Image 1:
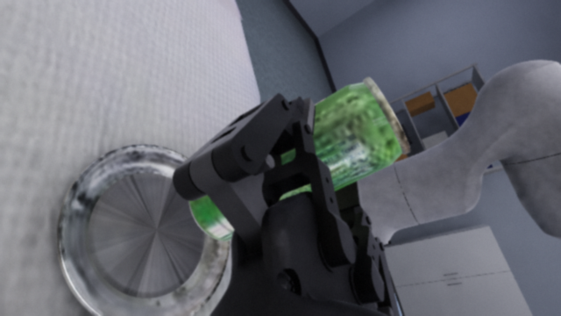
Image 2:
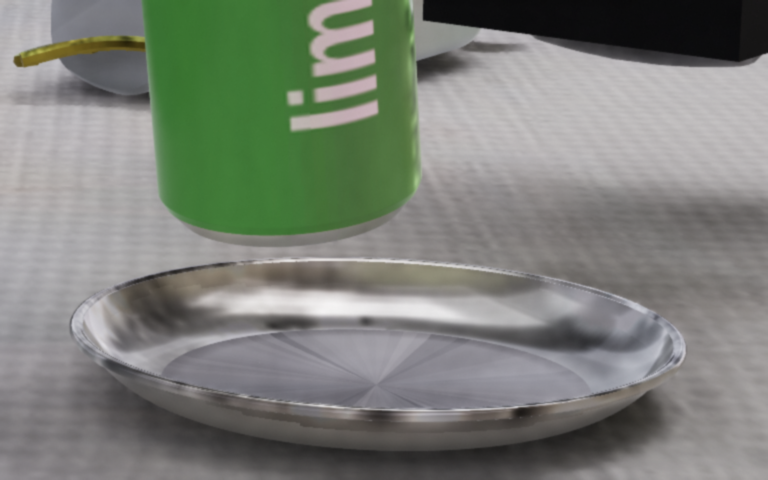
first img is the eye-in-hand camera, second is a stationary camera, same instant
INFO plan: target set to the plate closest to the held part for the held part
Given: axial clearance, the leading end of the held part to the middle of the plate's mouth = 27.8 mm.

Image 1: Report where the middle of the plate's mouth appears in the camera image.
(167, 225)
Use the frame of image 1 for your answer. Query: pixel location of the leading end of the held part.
(211, 208)
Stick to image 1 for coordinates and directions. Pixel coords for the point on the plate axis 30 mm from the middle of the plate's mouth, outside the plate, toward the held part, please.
(193, 215)
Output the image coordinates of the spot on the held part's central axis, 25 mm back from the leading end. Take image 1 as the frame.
(236, 195)
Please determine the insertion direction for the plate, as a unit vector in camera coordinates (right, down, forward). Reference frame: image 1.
[-0.81, 0.36, 0.45]
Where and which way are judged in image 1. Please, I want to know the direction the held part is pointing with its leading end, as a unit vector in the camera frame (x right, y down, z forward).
[-0.83, 0.46, 0.31]
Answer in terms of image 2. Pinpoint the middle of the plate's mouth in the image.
(378, 326)
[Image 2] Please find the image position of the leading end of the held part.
(291, 207)
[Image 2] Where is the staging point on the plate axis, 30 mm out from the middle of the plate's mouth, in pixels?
(384, 193)
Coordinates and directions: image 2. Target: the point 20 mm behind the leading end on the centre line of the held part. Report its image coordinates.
(285, 119)
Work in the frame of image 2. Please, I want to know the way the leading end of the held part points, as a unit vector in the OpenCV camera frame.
[0.05, 0.93, 0.36]
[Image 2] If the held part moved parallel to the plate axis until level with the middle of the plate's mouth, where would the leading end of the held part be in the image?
(287, 332)
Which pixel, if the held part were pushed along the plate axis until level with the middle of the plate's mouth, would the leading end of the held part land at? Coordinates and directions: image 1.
(188, 217)
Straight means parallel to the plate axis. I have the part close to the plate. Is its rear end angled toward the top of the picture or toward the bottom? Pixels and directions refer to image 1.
Top
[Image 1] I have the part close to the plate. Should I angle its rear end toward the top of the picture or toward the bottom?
Bottom
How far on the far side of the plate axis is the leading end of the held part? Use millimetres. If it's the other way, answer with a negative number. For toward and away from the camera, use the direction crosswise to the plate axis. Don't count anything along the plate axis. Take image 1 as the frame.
22
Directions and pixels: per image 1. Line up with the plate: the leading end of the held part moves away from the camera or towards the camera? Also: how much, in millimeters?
22 mm towards
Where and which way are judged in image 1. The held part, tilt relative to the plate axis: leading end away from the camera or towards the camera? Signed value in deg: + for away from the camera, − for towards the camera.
-8
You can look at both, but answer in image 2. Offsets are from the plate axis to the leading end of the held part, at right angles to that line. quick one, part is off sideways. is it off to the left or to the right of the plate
to the left
